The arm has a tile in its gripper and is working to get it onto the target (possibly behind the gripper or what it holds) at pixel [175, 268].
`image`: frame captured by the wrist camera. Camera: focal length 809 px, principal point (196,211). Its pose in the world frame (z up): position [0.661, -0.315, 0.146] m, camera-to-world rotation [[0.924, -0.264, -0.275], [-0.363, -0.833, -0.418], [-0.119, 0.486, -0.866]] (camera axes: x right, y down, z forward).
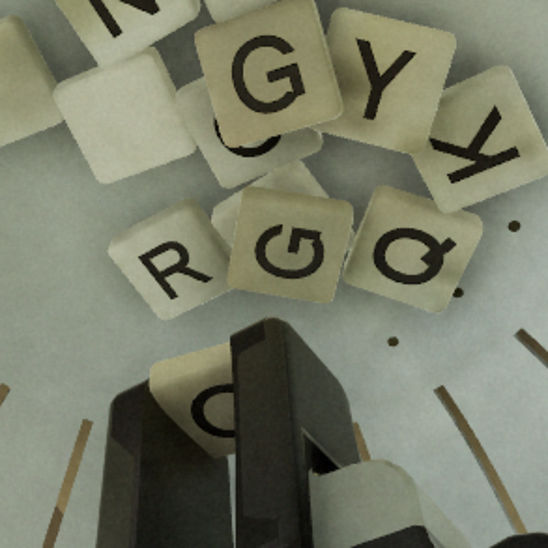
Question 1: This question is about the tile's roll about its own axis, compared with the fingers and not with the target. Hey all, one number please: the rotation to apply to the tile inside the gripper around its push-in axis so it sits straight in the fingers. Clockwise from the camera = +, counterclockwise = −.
-13°

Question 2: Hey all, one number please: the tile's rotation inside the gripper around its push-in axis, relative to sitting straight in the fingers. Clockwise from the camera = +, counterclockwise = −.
13°

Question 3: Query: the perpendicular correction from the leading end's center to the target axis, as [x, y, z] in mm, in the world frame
[-10.9, 6.1, 0.0]

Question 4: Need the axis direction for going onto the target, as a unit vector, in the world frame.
[0.00, 0.00, -1.00]

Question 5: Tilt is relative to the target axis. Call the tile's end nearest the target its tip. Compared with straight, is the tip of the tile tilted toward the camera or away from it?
The tip is tilted 5° toward the camera.

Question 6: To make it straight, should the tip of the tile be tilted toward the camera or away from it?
The tip should be tilted 5° away from the camera.

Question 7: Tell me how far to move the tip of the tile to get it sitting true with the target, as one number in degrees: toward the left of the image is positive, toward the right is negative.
-7°

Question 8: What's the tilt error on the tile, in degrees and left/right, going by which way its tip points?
7° left

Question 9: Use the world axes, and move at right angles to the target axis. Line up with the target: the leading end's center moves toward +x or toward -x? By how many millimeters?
-x, 11 mm

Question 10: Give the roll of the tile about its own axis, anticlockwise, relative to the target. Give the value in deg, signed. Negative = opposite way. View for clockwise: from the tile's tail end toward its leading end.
-12

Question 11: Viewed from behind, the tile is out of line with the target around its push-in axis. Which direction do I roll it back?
Counterclockwise

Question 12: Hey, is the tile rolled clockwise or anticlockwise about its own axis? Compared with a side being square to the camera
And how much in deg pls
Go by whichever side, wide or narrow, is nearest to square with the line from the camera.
Anticlockwise, 19 deg

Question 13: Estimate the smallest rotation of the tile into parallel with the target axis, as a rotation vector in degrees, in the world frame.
[-8, -4, 0]
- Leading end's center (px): (229,388)
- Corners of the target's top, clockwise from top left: (103,250), (189,205), (247,285), (162,325)
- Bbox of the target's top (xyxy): [103, 205, 247, 325]
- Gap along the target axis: 29 mm
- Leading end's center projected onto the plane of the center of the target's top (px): (243,280)
